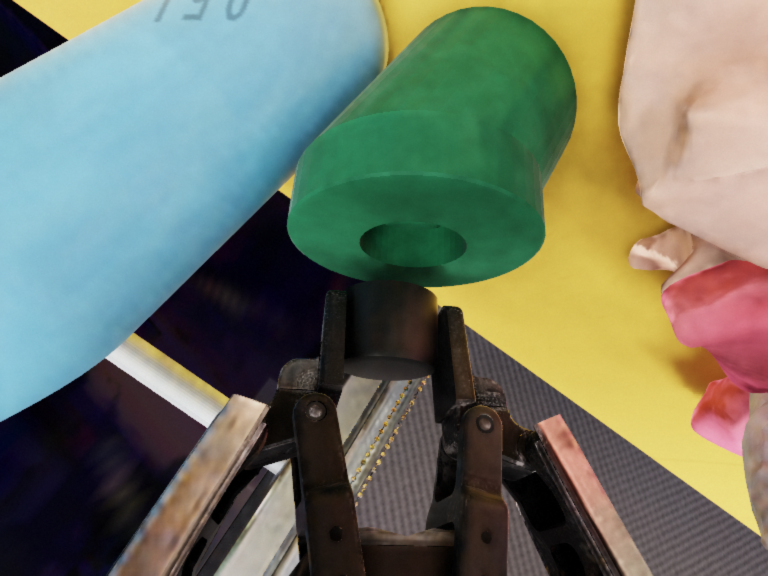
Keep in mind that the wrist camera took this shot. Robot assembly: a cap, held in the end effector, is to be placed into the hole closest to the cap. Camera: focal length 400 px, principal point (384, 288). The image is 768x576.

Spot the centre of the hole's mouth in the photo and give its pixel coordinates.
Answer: (412, 247)

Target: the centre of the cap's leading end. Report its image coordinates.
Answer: (388, 300)

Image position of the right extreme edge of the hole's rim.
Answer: (466, 250)

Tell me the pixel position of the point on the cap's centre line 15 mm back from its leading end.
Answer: (387, 337)

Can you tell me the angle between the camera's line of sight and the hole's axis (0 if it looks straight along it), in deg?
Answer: 65

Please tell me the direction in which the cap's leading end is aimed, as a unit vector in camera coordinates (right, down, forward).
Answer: [0.05, -0.91, 0.41]

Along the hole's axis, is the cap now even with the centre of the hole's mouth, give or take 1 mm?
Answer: No

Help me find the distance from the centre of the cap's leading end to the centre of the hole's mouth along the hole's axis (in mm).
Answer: 15.6

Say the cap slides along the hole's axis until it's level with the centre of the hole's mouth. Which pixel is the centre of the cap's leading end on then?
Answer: (391, 263)

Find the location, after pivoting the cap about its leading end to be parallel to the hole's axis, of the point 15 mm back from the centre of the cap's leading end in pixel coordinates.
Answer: (386, 338)

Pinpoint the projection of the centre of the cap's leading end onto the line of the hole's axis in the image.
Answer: (410, 287)

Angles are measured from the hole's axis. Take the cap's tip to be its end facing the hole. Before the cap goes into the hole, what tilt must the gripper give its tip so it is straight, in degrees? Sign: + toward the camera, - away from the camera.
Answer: +5°

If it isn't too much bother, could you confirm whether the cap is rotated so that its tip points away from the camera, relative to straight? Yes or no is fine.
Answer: Yes

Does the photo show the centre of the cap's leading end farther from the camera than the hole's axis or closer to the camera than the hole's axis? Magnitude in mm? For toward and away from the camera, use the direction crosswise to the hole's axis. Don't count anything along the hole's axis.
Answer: 16.6 mm farther

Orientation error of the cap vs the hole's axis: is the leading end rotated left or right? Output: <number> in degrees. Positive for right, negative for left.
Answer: -1
